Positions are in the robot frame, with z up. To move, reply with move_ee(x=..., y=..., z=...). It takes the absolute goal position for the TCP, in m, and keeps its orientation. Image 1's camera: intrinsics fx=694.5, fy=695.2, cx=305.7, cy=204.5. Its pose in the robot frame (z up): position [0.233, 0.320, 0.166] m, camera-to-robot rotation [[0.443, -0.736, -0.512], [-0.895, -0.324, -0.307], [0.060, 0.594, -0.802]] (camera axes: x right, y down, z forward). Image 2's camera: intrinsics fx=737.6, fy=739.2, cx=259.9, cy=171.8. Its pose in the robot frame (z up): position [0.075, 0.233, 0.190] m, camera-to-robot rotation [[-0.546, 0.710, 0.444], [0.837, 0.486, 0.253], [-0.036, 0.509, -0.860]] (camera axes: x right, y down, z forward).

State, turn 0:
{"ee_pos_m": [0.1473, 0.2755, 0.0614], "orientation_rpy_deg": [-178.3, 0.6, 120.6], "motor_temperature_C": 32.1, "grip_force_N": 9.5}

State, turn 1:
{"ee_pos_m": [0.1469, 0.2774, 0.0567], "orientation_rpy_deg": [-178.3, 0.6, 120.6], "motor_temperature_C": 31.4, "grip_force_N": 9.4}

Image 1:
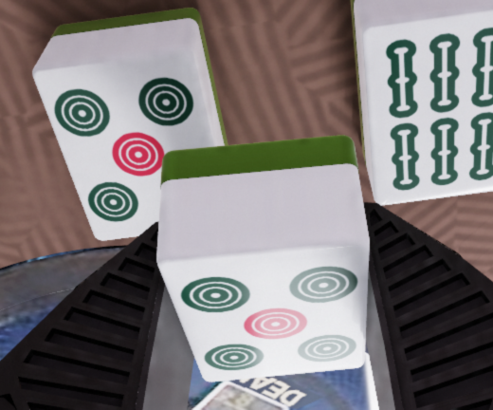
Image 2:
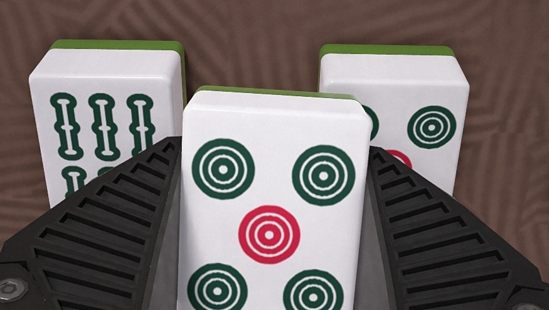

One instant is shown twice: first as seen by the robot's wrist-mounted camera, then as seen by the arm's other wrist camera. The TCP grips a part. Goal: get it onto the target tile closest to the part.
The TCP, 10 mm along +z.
move_ee(x=0.1469, y=0.2774, z=0.0667)
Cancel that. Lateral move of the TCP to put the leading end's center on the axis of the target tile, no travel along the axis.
move_ee(x=0.1356, y=0.3055, z=0.0567)
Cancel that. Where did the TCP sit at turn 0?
[0.1473, 0.2755, 0.0614]
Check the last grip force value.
9.4 N
